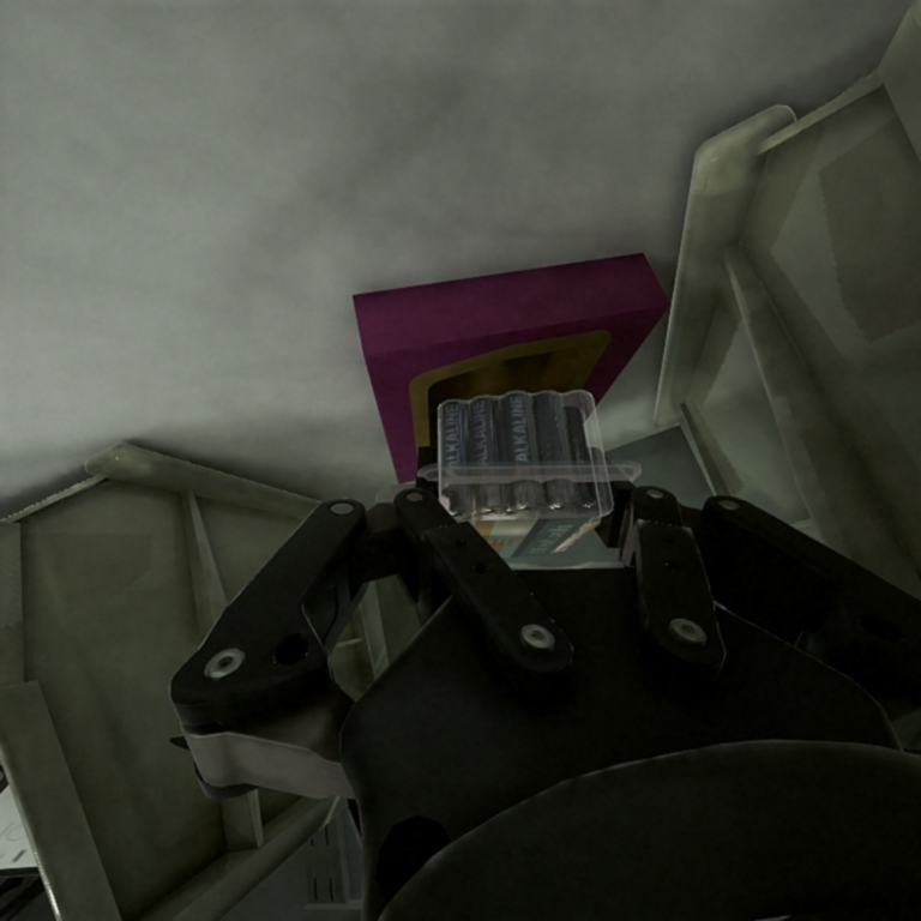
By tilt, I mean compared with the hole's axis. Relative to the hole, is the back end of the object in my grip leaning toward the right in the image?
No
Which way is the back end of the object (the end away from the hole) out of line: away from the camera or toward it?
Toward it
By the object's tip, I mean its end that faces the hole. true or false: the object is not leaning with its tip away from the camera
false
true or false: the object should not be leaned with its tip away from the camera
true
